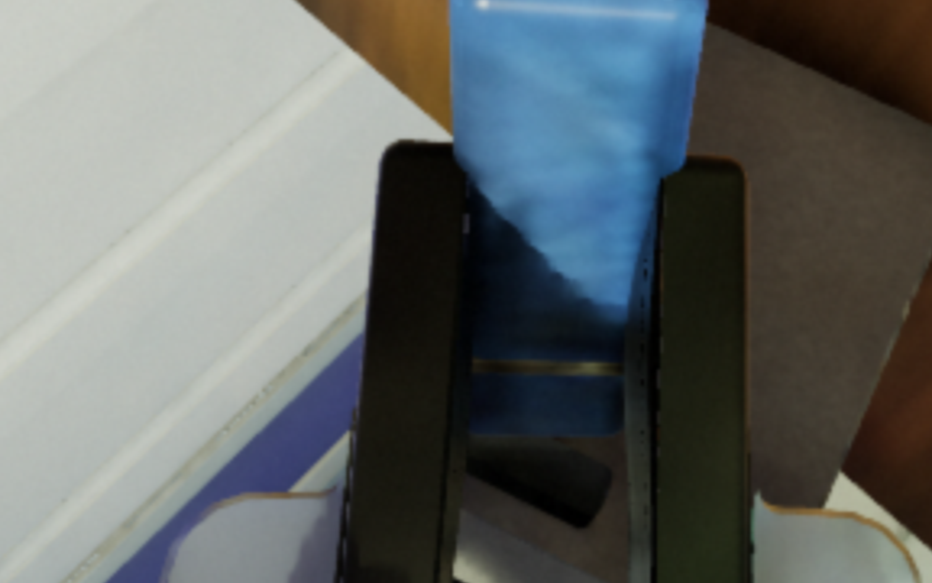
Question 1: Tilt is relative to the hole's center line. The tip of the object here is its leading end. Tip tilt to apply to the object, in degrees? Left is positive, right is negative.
+2°
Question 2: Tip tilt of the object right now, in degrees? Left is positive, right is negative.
-2°
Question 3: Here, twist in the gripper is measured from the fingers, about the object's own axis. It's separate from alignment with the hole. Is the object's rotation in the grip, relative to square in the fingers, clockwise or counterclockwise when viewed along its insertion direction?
Counterclockwise
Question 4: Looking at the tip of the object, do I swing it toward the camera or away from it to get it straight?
Away
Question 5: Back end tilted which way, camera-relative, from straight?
Away from the camera.
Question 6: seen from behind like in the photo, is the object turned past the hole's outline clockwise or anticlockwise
anticlockwise
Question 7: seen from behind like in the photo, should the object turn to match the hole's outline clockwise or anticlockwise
clockwise
